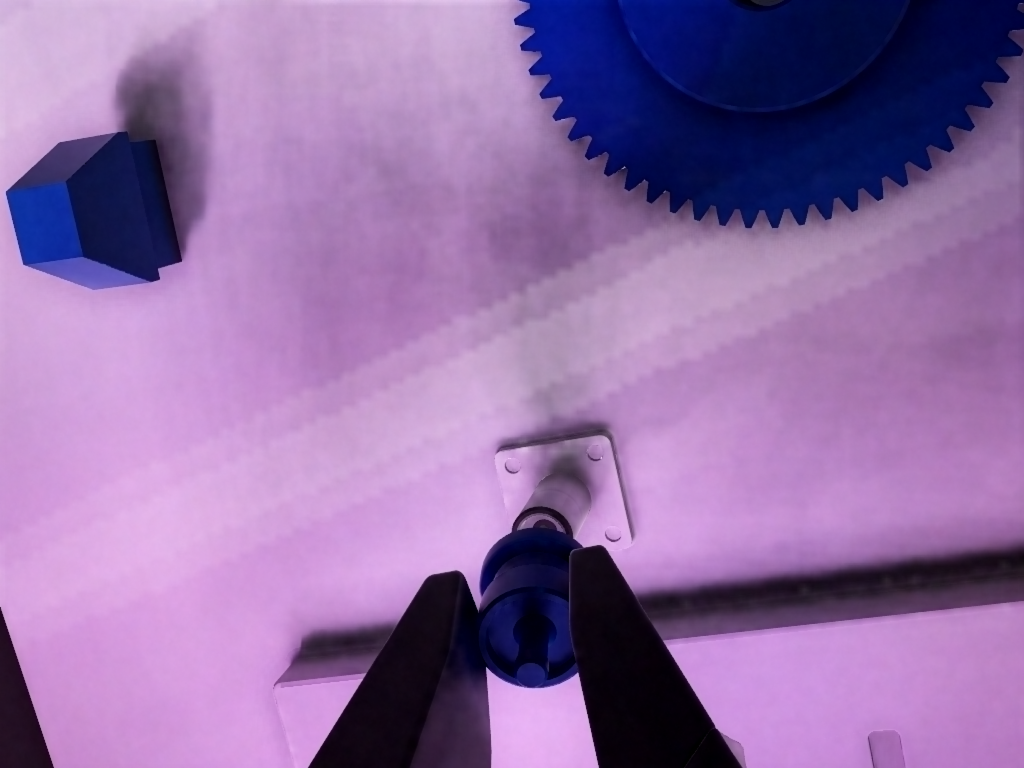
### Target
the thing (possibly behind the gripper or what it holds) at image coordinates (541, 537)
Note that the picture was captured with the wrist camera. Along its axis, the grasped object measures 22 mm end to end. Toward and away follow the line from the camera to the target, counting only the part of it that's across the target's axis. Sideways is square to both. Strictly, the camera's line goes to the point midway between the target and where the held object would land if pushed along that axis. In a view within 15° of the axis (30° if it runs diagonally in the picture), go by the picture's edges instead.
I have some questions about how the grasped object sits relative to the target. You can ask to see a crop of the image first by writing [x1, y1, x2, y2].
[390, 480, 650, 740]
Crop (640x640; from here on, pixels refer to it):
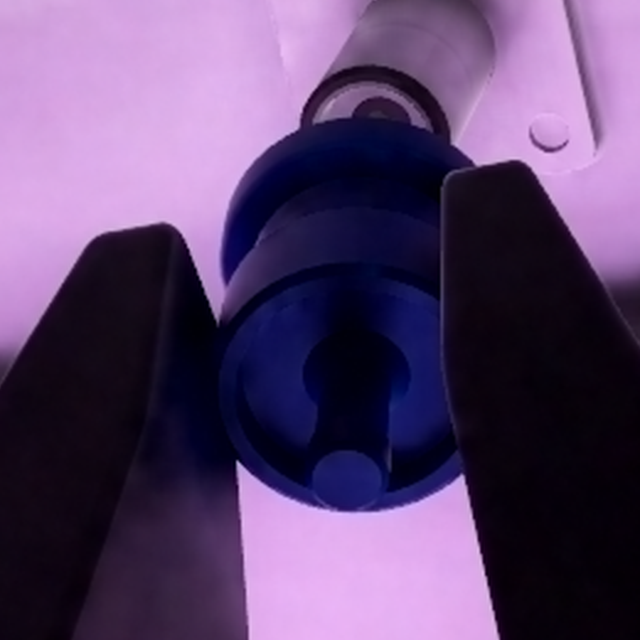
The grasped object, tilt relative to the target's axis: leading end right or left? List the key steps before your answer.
Leading end at [365, 237]
20 mm back along its center line: [350, 452]
If it were straight, that would be at [274, 411]
The difference has a component of 87.0 px right
At about 22.28 px/mm, that's 87.0 / 22.28 = 3.9 mm
Its tail end leans asin(3.9 / 20) = 11° that way, so its leading end points left
So: Left
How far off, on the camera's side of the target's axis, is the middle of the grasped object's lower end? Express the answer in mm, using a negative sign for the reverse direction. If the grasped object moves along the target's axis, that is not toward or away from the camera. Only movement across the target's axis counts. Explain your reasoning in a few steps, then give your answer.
Leading end at [365, 237], target at [373, 142]
Gap along the axis ≈ 8.1 mm
Pushed straight on, it lands at [396, 177]
Its miss has a component of 19.3 px away from the camera
Scale that way ≈ 16.88 px/mm
Offset = 19.3 / 16.88 = 1.1 mm
So: -1.1
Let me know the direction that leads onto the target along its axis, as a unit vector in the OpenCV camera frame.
[0.23, -0.24, 0.94]
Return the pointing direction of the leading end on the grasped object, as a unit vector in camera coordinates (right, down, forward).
[0.06, -0.34, 0.94]
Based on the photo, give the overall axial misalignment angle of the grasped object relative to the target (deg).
11°
